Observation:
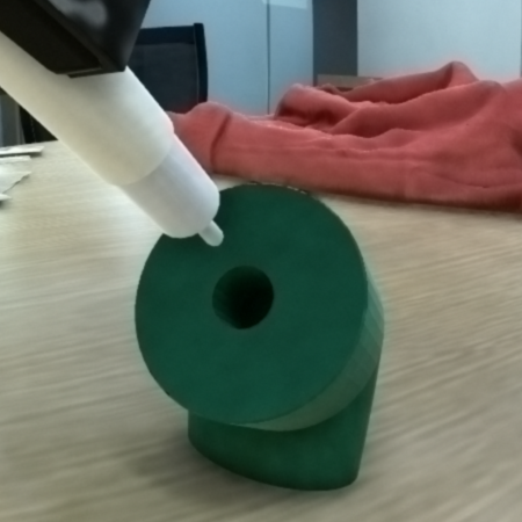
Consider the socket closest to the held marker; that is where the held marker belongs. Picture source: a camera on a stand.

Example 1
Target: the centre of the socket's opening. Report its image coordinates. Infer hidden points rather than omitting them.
(242, 296)
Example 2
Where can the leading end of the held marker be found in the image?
(217, 240)
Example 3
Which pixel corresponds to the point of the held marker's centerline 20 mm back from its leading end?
(153, 168)
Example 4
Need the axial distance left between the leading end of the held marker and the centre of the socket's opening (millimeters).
7.1
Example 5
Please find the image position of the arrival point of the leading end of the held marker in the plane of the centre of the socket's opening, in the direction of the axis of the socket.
(234, 255)
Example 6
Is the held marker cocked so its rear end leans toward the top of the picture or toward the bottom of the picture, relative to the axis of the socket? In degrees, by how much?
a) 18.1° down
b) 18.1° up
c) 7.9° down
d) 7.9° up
d
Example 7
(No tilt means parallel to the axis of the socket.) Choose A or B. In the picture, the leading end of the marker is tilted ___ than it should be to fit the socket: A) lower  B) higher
A
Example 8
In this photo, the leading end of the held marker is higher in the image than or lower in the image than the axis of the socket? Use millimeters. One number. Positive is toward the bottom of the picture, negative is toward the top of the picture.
-7.0
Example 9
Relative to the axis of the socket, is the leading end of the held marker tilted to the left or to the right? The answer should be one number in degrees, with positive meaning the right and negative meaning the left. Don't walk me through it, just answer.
+0.9
